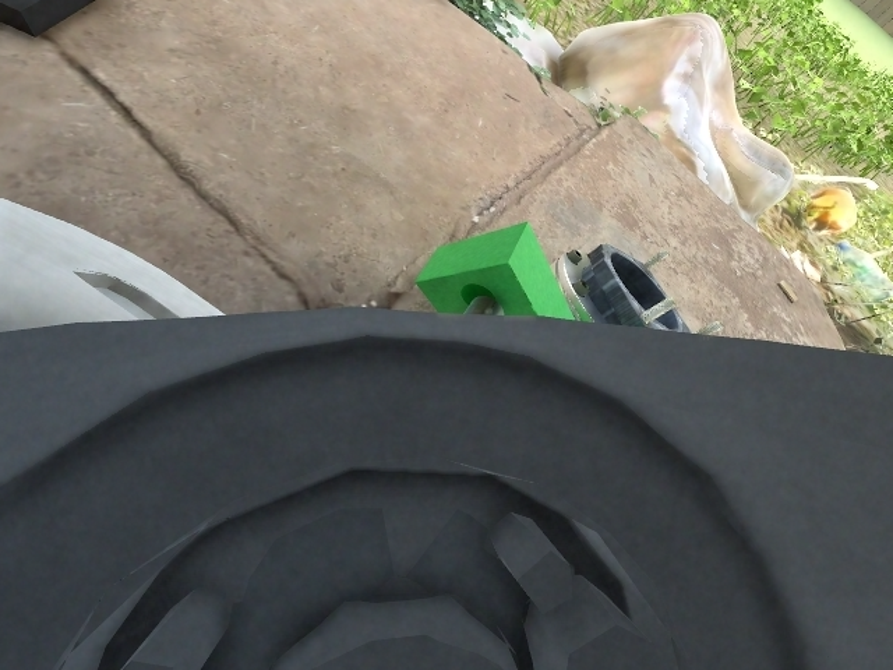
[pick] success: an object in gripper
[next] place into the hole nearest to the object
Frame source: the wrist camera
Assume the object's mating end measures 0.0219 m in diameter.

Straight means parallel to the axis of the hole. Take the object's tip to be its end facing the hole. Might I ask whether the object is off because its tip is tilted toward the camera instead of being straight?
No

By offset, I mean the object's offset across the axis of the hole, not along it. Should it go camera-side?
Yes.

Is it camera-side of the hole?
No.

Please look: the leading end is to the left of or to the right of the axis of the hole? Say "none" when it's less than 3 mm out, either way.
right

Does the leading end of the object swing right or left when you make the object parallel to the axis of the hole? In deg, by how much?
4° left

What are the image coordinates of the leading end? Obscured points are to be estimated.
[487, 310]

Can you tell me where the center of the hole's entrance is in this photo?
[478, 298]

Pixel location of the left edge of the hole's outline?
[461, 289]

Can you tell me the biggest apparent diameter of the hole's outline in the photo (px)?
38

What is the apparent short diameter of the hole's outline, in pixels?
24

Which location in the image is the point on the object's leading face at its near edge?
[494, 298]

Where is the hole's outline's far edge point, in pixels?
[473, 308]

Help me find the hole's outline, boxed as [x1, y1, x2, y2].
[460, 283, 496, 311]

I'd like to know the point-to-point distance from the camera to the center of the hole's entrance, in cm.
21.2 cm

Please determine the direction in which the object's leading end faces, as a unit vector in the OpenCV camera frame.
[0.44, -0.65, 0.62]

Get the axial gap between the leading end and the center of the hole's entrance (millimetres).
3

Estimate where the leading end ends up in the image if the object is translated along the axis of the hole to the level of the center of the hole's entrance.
[489, 306]
